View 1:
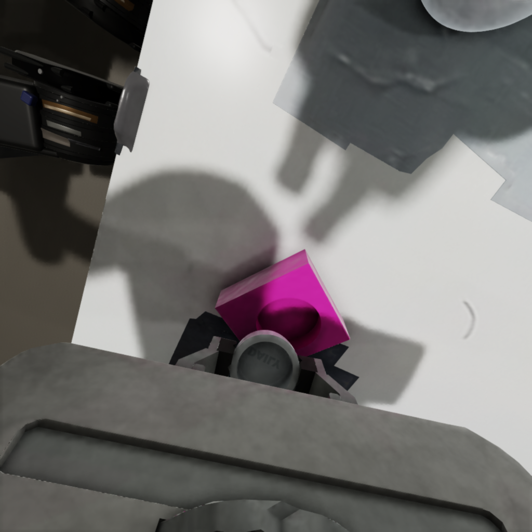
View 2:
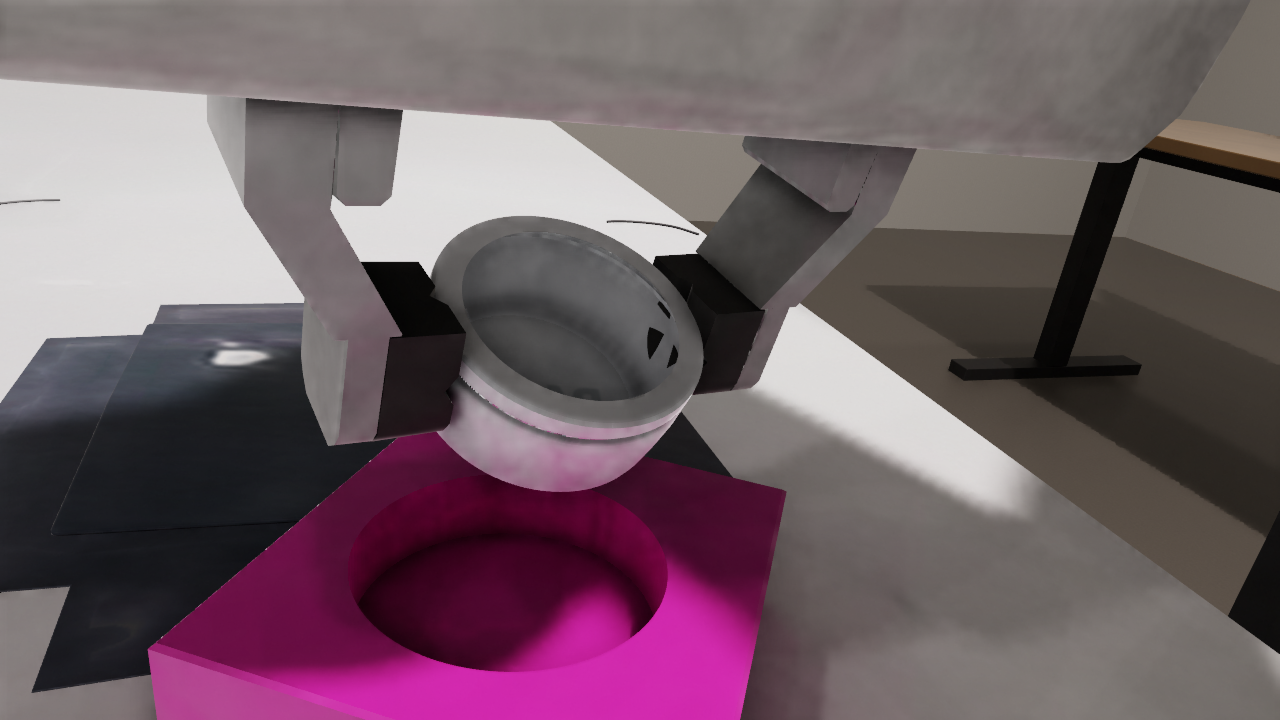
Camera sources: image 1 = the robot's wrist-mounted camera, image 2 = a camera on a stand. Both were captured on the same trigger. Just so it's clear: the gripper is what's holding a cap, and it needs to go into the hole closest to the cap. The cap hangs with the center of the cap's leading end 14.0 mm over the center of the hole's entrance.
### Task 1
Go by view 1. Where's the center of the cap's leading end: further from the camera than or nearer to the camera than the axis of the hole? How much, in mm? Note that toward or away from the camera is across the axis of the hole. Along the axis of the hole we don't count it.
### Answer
Further, 15.9 mm

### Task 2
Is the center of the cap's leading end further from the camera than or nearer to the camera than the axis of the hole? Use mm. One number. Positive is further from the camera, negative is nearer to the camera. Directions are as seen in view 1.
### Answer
15.9

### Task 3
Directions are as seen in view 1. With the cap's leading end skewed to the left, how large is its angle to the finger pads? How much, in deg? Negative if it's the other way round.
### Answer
0

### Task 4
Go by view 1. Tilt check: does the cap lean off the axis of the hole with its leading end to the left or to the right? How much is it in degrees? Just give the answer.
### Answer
Left, 4 degrees

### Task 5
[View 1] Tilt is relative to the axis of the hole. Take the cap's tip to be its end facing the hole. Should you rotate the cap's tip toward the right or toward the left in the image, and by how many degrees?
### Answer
Toward the right, 4°

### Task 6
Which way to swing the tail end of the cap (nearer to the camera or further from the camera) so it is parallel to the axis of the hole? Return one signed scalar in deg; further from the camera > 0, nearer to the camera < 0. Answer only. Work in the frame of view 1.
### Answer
27

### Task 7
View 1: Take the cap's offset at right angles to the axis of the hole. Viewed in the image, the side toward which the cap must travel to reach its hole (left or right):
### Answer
Right

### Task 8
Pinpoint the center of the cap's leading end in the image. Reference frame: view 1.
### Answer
(263,359)

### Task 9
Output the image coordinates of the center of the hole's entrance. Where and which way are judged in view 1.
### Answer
(288,325)

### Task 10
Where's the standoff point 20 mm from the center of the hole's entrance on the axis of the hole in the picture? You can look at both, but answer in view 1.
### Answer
(289,346)

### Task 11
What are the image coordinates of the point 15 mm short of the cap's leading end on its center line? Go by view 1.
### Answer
(264,367)

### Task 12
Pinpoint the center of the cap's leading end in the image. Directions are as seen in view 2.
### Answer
(535,393)

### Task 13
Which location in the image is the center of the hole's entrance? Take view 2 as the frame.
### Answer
(512,556)

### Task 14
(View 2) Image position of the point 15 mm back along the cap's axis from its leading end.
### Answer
(566,328)

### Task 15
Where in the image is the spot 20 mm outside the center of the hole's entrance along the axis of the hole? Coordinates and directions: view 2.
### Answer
(522,427)

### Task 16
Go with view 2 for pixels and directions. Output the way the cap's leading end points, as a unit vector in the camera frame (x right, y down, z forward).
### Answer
[-0.38, 0.64, 0.67]

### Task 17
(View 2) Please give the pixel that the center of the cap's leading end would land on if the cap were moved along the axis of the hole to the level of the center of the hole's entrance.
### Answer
(528,471)

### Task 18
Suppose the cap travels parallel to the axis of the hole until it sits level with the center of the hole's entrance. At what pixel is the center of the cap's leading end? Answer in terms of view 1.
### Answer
(264,344)
